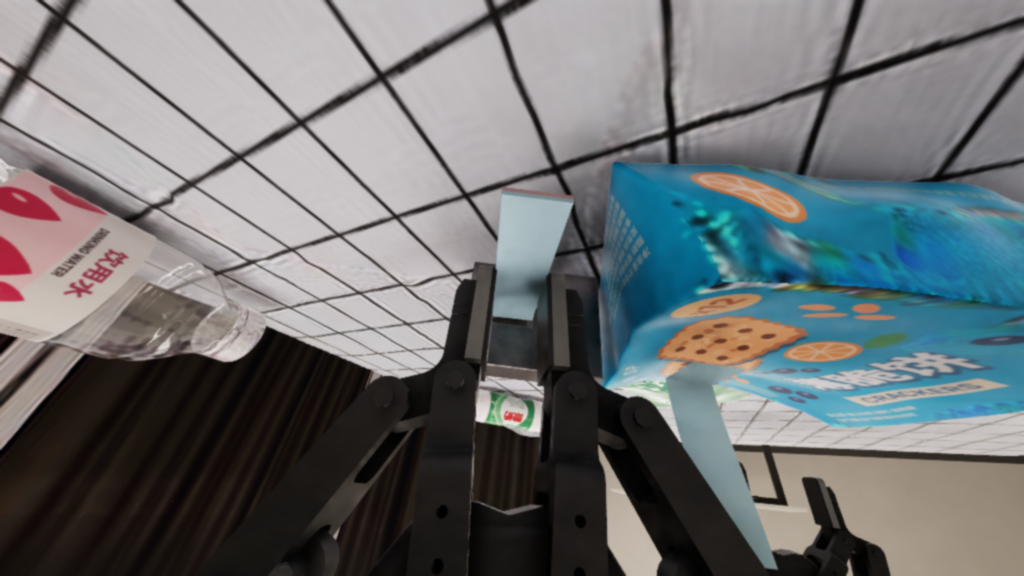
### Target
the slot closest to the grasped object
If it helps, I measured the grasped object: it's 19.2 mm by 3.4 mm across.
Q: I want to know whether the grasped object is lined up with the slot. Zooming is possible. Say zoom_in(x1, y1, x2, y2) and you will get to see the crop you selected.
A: zoom_in(430, 220, 600, 390)
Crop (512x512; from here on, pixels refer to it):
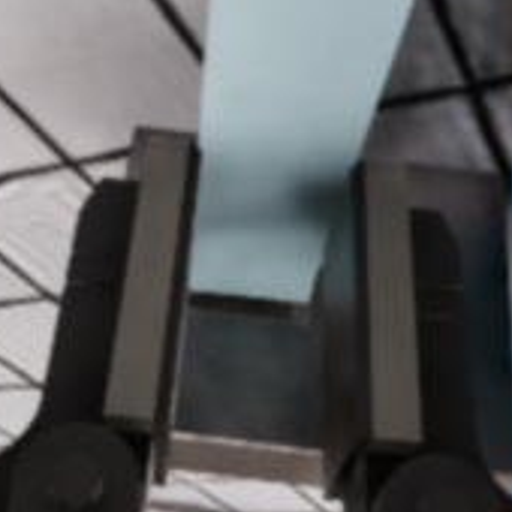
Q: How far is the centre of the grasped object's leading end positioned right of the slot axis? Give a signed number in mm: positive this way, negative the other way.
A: +3
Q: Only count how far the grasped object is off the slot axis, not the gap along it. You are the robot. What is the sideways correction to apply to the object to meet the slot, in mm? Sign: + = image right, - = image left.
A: -3 mm
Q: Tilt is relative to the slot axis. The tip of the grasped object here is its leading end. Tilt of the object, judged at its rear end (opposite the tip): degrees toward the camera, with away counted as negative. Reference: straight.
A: 2°
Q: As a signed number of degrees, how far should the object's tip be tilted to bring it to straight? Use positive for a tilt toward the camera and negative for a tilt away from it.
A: +2°
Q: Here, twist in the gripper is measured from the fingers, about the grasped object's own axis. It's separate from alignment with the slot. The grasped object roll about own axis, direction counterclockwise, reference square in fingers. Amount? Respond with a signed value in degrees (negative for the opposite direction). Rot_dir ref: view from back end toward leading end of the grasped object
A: -1
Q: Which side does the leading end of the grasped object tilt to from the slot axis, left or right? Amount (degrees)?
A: 1° left
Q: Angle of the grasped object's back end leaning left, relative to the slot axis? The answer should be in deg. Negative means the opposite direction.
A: -1
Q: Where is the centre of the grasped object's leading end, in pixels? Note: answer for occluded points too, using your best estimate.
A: [248, 286]
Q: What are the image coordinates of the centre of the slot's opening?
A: [225, 291]
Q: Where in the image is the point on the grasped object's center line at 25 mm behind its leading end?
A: [264, 209]
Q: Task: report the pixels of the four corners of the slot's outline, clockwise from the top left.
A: [157, 263], [299, 281], [296, 321], [150, 303]
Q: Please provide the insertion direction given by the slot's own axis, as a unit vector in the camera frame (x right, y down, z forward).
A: [-0.07, 0.53, 0.84]
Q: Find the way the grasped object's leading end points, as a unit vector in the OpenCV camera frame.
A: [-0.09, 0.49, 0.87]
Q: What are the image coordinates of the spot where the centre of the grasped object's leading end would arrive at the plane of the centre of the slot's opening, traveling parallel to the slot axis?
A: [247, 292]
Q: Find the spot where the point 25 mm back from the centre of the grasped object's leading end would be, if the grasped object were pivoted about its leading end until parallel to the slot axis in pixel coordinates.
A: [262, 201]
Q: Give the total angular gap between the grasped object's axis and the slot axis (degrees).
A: 3
